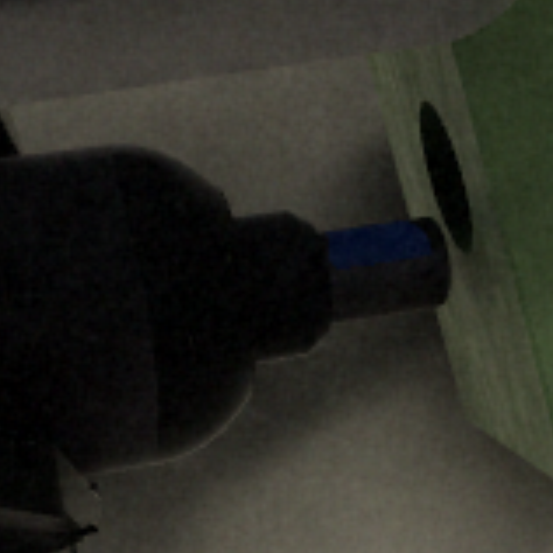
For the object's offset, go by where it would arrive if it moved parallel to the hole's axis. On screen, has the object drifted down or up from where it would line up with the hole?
Down
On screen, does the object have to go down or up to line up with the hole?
Up
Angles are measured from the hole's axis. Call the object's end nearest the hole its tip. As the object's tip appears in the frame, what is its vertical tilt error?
Tip tilted down
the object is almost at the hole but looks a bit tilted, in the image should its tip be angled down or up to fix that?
its tip should be angled up.
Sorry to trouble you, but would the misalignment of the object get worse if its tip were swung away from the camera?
Yes
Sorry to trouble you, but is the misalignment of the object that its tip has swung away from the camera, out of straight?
Yes
